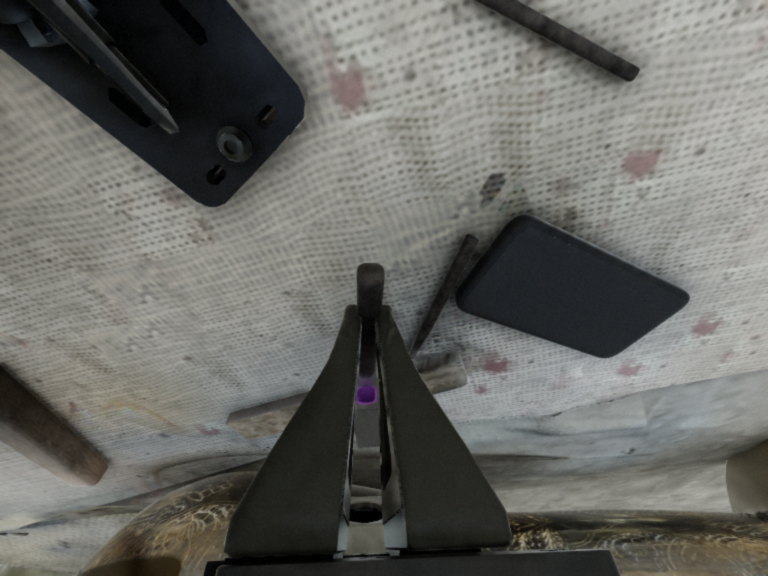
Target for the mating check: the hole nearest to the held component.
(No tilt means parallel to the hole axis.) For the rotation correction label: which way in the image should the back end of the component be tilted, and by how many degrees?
Left, 3.8°

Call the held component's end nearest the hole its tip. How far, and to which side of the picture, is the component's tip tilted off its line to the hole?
3.8° to the left

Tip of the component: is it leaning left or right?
Left.

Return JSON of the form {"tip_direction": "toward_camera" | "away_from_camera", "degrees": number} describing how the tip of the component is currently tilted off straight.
{"tip_direction": "away_from_camera", "degrees": 12.9}

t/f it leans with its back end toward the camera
true

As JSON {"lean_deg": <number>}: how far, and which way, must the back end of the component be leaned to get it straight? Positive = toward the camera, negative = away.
{"lean_deg": -12.9}

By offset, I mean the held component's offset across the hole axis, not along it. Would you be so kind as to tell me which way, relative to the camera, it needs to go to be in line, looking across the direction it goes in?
Toward the camera
